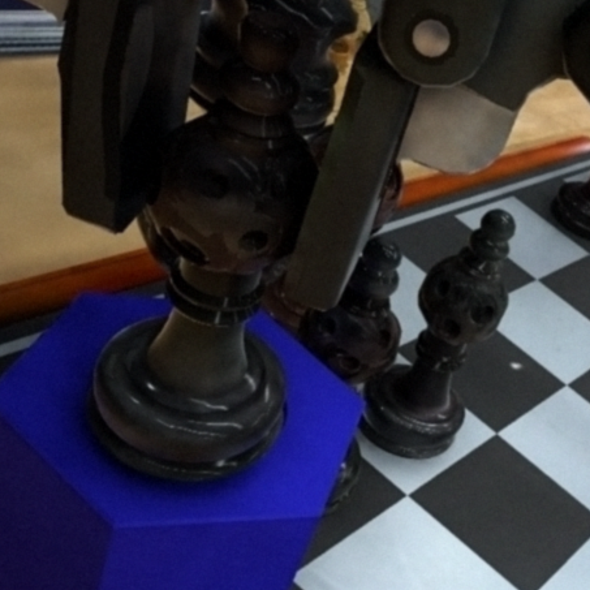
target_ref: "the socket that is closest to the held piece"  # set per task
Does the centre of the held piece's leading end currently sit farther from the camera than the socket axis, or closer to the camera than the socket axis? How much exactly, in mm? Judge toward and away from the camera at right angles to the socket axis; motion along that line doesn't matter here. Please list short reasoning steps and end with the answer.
Leading end at (193, 412), socket at (196, 397)
Gap along the axis ≈ 4.6 mm
Pushed straight in, it lands at (187, 432)
Its miss has a component of 36.4 px closer to the camera
Scale that way ≈ 4.25 px/mm
Offset = 36.4 / 4.25 = 8.6 mm
Final answer: closer, 8.6 mm
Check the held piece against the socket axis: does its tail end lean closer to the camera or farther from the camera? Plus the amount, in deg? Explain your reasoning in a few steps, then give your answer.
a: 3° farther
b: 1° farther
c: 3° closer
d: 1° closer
Leading end at (193, 412)
50 mm back along its center line: (246, 147)
If it were straight, that would be at (269, 145)
The difference has a component of 8.8 px closer to the camera
At about 3.74 px/mm, that's 8.8 / 3.74 = 2.4 mm
Its tail end leans asin(2.4 / 50) = 3° that way, so its leading end points farther from the camera
Final answer: c
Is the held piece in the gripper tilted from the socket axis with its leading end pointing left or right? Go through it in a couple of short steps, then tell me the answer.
Leading end at (193, 412)
50 mm back along its center line: (246, 147)
If it were straight, that would be at (269, 145)
The difference has a component of 22.0 px left
At about 8.37 px/mm, that's 22.0 / 8.37 = 2.6 mm
Its tail end leans asin(2.6 / 50) = 3° that way, so its leading end points right
Final answer: right
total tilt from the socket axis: 4°
